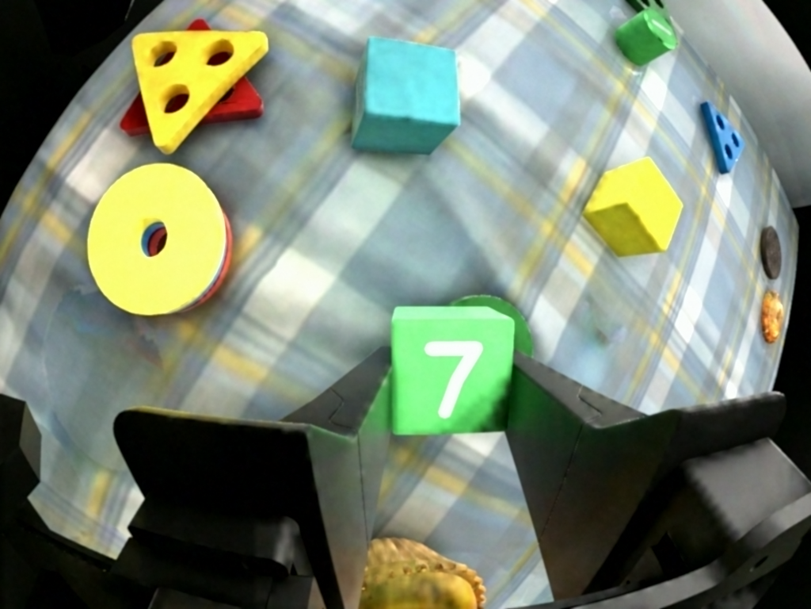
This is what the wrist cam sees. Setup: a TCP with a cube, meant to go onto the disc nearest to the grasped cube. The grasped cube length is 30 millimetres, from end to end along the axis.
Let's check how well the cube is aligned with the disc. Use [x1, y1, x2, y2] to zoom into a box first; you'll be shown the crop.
[240, 200, 570, 530]
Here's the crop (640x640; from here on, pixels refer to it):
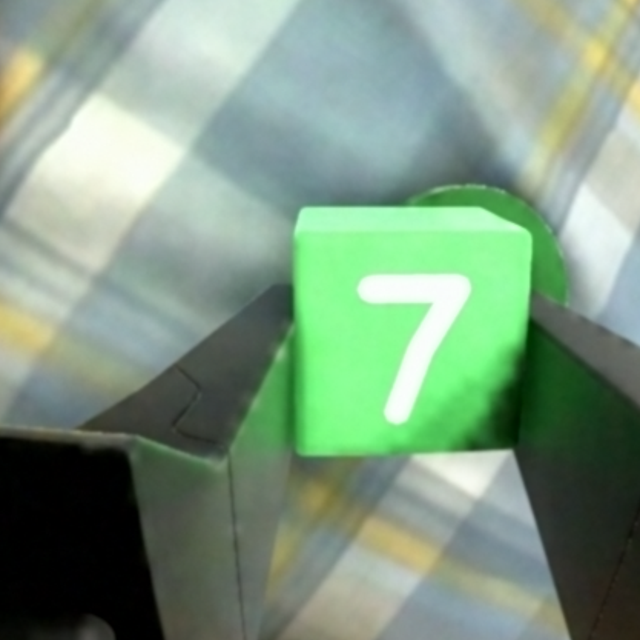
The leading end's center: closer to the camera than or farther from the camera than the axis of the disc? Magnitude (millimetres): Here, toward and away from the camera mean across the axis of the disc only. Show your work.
Leading end at [391, 297], disc at [472, 304]
Gap along the axis ≈ 9.1 mm
Pushed straight on, it lands at [372, 290]
Its miss has a component of 98.6 px closer to the camera
Scale that way ≈ 4.99 px/mm
Offset = 98.6 / 4.99 = 19.8 mm
Final answer: 19.8 mm closer
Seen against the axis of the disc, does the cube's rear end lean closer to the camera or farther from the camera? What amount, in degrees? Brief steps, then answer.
Leading end at [391, 297]
30 mm back along its center line: [413, 349]
If it were straight, that would be at [473, 328]
The difference has a component of 46.3 px closer to the camera
At about 6.96 px/mm, that's 46.3 / 6.96 = 6.7 mm
Its rear end leans asin(6.7 / 30) = 13° that way, so its leading end points farther from the camera
Final answer: 13° closer
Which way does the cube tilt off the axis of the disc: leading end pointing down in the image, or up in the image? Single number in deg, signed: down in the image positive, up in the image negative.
-9
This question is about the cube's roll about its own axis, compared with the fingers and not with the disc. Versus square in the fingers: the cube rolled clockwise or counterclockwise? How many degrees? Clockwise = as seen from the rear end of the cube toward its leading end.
1° counterclockwise
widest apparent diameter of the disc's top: 235 px
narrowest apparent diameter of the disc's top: 205 px
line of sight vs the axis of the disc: 28°
